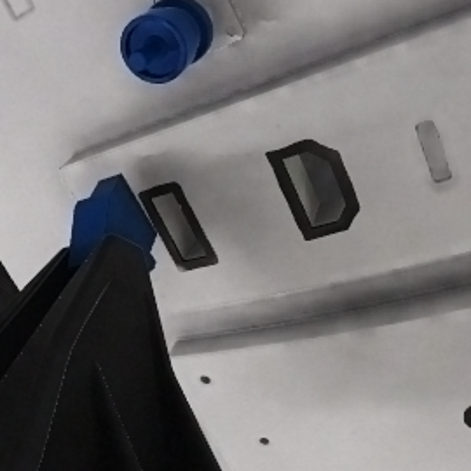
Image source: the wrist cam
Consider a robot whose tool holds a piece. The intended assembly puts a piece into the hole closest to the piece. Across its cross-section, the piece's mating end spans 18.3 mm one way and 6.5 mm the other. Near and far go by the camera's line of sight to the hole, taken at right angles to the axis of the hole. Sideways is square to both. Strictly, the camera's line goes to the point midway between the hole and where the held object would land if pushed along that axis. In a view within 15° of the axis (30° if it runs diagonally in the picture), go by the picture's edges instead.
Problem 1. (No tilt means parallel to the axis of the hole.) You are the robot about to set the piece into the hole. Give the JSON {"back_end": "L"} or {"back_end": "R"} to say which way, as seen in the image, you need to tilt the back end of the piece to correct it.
{"back_end": "L"}

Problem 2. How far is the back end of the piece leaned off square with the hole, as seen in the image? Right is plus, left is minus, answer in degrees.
10.5°

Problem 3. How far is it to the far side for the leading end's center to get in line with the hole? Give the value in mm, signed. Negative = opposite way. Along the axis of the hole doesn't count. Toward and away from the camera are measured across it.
2.0

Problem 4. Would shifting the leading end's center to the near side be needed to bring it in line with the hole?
No

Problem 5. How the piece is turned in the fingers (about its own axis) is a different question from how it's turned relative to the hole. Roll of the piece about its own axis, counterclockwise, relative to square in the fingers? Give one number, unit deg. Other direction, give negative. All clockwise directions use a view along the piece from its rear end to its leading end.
-1.5

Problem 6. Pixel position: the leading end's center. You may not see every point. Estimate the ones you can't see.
[128, 207]

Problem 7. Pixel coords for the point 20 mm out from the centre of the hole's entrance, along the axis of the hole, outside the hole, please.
[146, 275]

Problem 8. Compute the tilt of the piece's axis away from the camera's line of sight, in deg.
39.4

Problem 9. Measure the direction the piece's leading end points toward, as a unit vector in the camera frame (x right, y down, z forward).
[0.26, -0.51, 0.82]

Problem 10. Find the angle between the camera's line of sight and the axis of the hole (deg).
39.5

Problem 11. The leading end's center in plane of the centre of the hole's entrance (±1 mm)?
No

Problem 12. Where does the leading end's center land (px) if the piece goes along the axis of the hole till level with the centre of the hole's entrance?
[141, 192]

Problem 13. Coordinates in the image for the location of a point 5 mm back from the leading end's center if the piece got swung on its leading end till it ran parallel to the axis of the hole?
[119, 218]
